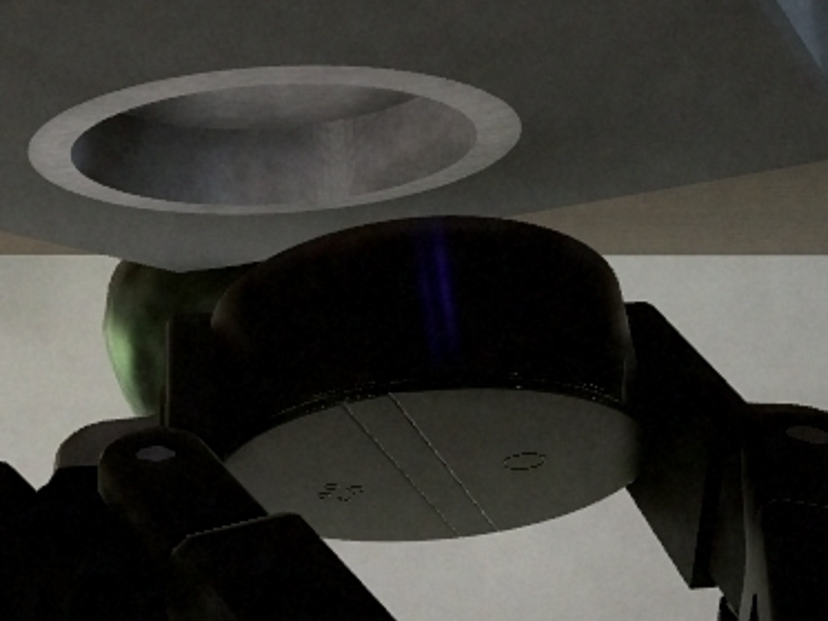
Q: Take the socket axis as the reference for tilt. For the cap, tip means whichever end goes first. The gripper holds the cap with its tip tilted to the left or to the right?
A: The tip is tilted to the left.
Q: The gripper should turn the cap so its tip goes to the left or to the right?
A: So the tip goes to the right.
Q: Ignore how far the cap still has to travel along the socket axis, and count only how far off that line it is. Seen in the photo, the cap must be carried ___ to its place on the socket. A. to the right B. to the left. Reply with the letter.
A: B
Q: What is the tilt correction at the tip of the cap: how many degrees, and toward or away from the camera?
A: 19° toward the camera
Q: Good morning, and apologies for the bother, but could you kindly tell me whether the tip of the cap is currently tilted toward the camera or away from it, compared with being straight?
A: Away
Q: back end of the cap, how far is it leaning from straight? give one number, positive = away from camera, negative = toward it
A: -19°
